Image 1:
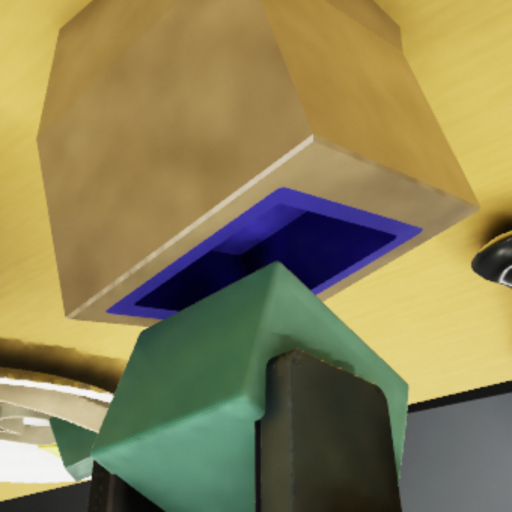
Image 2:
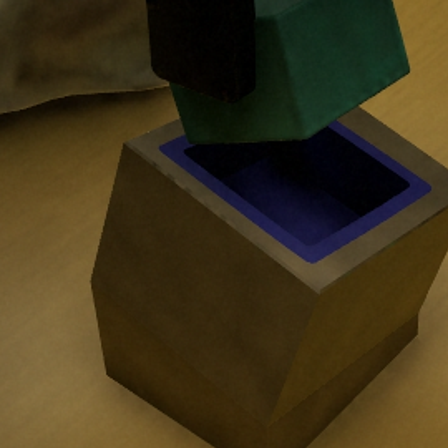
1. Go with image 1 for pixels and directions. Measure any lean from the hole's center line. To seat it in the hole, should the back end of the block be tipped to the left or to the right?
right
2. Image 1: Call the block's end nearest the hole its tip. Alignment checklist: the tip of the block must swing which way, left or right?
left
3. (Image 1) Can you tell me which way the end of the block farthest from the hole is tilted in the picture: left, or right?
Left
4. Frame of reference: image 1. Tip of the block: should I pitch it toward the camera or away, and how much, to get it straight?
Toward, 26°
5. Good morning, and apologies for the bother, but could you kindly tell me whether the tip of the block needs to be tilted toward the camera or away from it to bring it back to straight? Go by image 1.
Toward
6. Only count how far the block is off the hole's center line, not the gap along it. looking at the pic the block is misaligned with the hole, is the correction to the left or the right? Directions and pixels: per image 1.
to the right
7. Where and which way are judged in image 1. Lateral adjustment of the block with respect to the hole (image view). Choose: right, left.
Right
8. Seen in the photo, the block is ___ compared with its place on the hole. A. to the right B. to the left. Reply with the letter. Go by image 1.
B
